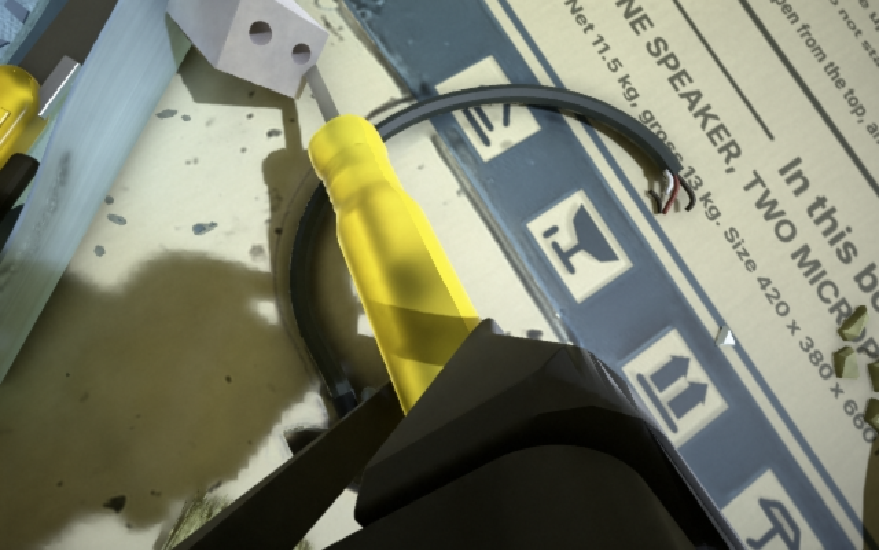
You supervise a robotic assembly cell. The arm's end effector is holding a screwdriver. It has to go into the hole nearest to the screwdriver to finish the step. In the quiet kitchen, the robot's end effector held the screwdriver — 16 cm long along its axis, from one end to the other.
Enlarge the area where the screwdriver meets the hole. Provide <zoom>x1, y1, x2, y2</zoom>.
<zoom>250, 0, 390, 140</zoom>
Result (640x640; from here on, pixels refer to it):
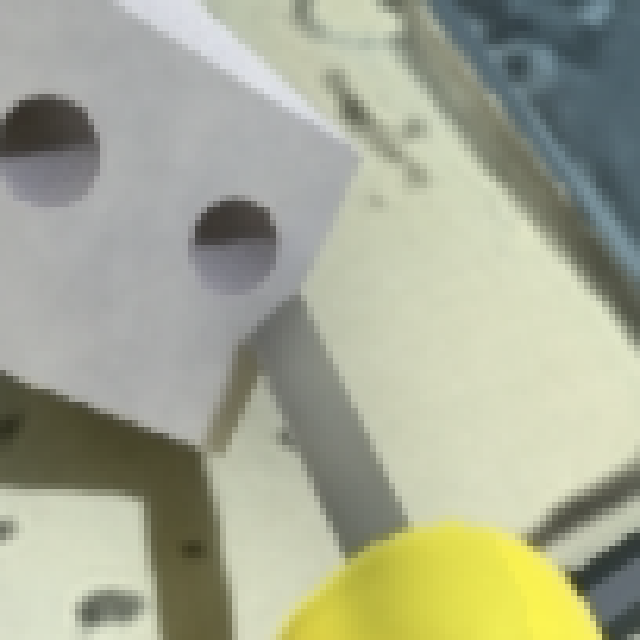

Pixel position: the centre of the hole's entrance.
(234, 247)

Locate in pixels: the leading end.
(274, 315)

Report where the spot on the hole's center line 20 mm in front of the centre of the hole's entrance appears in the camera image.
(357, 369)

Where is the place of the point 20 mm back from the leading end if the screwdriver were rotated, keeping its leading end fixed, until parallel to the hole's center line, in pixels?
(395, 437)

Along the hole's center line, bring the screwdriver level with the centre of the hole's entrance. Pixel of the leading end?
(256, 298)

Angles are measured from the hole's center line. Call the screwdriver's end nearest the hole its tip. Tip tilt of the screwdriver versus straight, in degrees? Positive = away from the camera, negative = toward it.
+9°

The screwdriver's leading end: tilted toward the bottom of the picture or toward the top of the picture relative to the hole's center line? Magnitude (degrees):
13 degrees up

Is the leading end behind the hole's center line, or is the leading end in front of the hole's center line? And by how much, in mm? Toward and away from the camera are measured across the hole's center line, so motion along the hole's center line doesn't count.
4.7 mm behind

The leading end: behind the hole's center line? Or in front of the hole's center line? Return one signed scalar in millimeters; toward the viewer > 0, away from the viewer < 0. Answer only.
-4.7
